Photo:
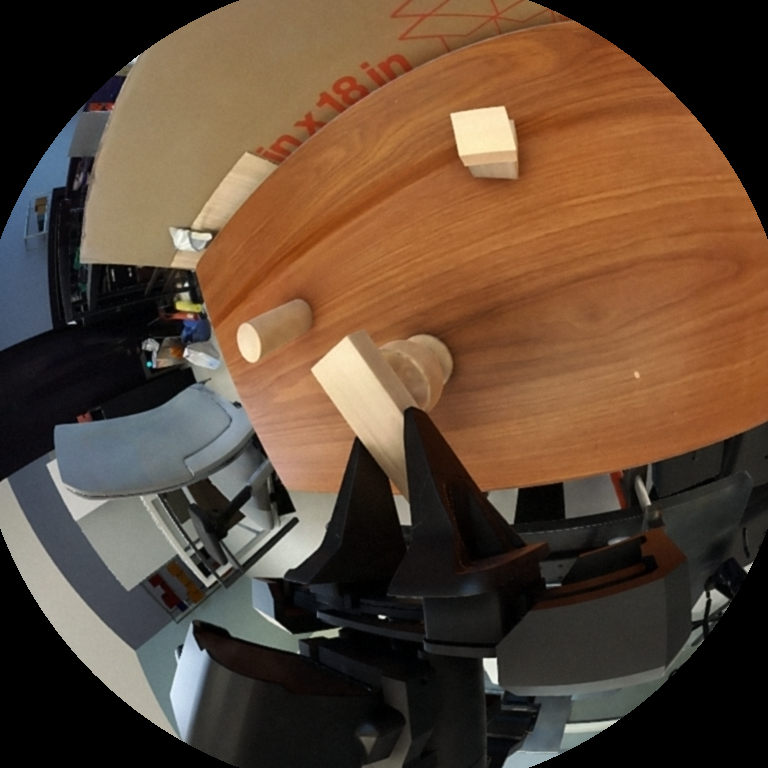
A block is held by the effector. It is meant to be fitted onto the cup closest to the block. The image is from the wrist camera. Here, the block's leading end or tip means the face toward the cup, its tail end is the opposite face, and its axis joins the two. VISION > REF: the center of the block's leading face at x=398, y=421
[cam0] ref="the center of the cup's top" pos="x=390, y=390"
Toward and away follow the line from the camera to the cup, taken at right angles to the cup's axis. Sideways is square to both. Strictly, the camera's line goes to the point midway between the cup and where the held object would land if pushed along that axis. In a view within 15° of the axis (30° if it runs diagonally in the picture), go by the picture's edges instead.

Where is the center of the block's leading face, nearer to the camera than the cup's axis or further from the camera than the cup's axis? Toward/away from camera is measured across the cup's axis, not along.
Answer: Nearer

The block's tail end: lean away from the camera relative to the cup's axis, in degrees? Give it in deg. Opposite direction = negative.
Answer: +1

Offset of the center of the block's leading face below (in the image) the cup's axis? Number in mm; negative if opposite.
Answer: +14.4

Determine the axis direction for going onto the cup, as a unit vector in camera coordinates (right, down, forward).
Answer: [0.46, -0.34, 0.82]

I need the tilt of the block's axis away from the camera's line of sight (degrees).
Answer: 39°

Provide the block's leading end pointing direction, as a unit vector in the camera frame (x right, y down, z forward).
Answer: [0.46, -0.36, 0.81]

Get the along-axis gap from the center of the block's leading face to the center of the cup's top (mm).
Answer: 18.6 mm

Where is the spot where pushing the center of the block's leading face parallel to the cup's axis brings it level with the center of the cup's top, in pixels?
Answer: x=413, y=405

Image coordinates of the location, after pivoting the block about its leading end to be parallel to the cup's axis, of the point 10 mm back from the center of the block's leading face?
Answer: x=389, y=430
